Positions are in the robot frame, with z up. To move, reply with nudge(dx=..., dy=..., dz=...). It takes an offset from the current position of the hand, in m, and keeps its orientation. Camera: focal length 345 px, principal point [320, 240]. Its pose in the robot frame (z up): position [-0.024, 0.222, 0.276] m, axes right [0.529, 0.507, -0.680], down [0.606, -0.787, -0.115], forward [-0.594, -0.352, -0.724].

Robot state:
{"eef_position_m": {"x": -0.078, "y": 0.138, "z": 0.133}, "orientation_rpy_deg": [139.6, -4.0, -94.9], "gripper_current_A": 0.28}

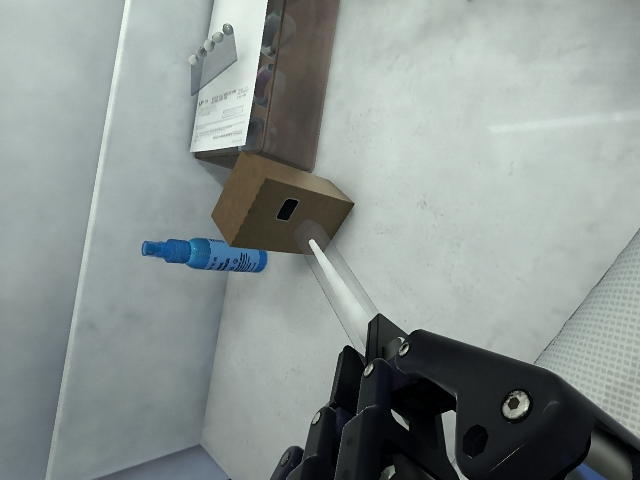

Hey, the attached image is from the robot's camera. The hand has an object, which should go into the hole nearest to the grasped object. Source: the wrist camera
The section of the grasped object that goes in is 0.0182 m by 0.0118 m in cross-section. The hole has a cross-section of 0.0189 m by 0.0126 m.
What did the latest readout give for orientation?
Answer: [139.6, -4.0, -94.9]
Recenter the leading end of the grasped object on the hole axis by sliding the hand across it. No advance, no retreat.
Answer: nudge(dx=0.000, dy=-0.005, dz=-0.008)
